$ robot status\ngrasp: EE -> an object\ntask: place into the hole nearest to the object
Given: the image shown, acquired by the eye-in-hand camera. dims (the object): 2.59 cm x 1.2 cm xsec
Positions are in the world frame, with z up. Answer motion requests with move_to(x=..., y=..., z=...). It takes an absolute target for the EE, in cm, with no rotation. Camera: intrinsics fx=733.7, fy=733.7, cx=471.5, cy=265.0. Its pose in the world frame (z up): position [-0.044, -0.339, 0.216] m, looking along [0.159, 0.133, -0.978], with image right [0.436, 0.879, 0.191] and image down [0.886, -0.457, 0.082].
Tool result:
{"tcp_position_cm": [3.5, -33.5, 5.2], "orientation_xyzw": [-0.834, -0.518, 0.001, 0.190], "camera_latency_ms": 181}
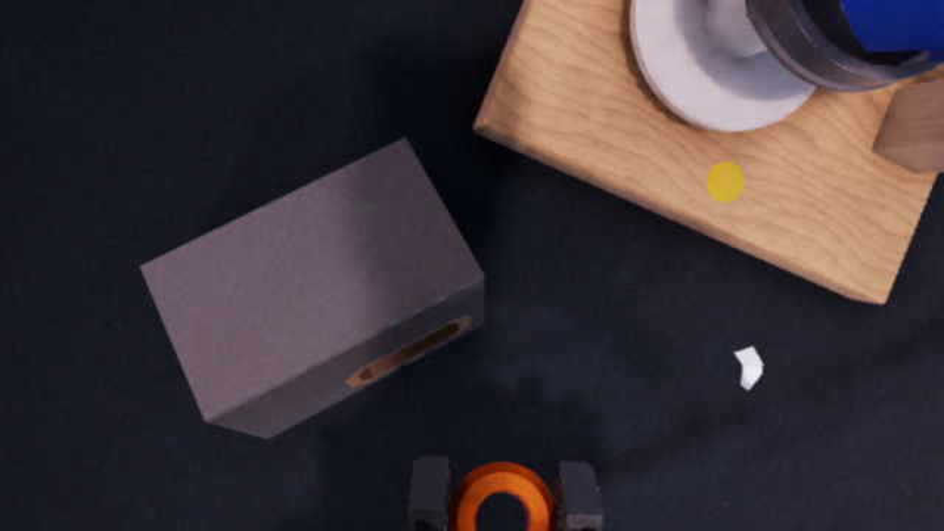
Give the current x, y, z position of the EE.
[3.5, -33.5, 5.2]

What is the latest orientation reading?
[-0.834, -0.518, 0.001, 0.190]
